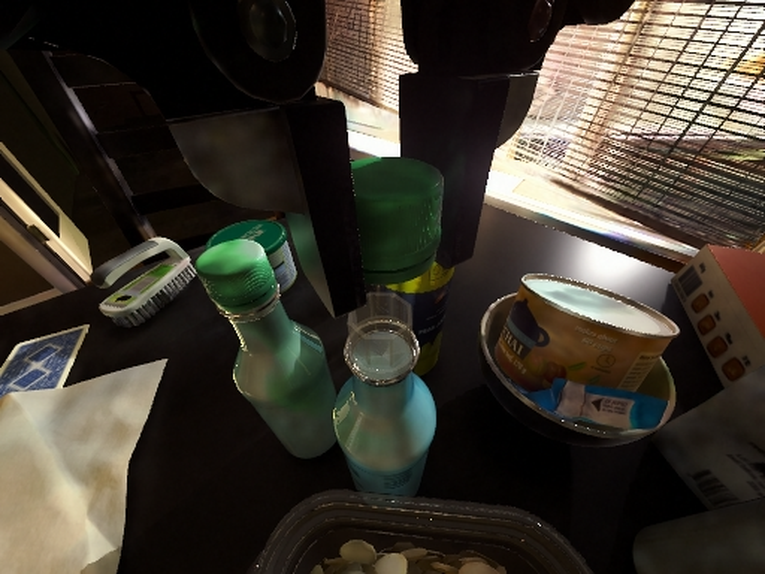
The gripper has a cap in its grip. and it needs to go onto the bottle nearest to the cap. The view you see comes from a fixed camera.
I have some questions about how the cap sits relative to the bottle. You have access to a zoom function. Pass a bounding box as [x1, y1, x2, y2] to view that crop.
[240, 110, 520, 390]
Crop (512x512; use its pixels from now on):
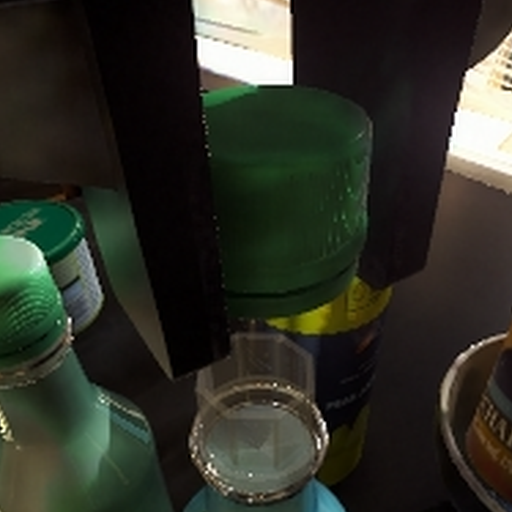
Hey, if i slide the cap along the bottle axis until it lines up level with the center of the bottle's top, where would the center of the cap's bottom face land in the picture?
(267, 376)
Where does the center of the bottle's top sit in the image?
(255, 372)
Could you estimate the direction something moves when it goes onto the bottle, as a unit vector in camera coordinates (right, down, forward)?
[0.03, 0.74, 0.67]
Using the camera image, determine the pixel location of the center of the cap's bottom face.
(264, 260)
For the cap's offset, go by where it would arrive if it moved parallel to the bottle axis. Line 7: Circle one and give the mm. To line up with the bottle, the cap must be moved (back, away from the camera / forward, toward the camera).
Back, away from the camera, 1.0 mm
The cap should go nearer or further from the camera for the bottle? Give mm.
Further, 1.0 mm.
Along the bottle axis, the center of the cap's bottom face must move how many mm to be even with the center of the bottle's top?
23.3 mm
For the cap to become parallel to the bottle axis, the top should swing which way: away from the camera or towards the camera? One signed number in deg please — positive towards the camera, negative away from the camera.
-0.1
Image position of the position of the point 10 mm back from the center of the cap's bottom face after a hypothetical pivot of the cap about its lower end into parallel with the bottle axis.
(262, 192)
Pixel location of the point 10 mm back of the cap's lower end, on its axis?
(261, 192)
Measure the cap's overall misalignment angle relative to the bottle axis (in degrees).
0.9
